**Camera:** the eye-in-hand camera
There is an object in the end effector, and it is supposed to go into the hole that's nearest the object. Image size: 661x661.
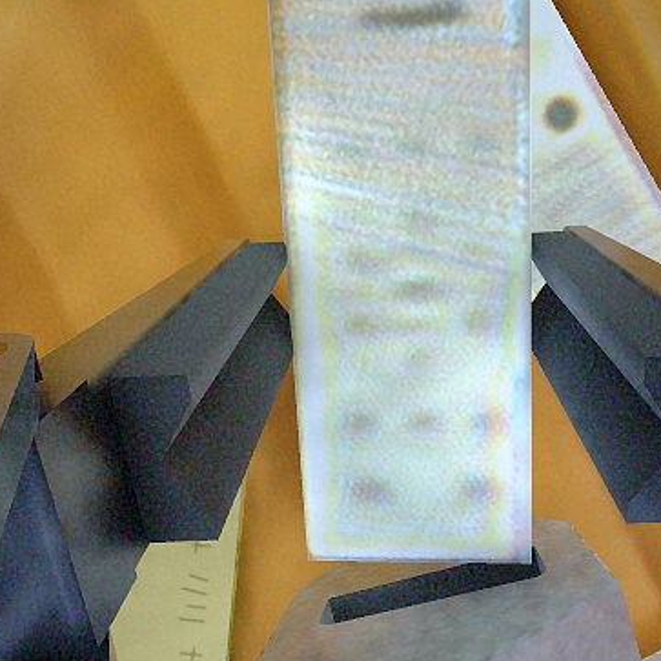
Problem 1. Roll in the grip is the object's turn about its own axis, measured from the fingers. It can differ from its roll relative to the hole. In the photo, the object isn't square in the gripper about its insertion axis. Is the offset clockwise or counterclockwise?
Clockwise

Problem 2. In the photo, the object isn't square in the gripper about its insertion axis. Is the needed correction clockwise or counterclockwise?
Counterclockwise

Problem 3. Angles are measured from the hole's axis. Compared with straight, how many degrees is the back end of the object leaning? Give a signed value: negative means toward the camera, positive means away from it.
-8°

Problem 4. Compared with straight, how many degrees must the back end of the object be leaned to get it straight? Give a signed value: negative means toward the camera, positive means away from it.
+8°

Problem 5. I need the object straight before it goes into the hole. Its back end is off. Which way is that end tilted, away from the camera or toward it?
Toward the camera.

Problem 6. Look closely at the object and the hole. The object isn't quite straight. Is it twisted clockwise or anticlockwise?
clockwise

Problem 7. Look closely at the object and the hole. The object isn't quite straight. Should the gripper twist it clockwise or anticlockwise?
anticlockwise

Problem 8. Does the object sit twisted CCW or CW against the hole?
It sits twisted 4° CW.

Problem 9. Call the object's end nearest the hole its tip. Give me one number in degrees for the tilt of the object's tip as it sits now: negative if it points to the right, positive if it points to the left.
+12°

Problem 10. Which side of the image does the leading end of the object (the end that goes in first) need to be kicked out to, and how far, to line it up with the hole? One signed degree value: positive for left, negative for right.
-12°
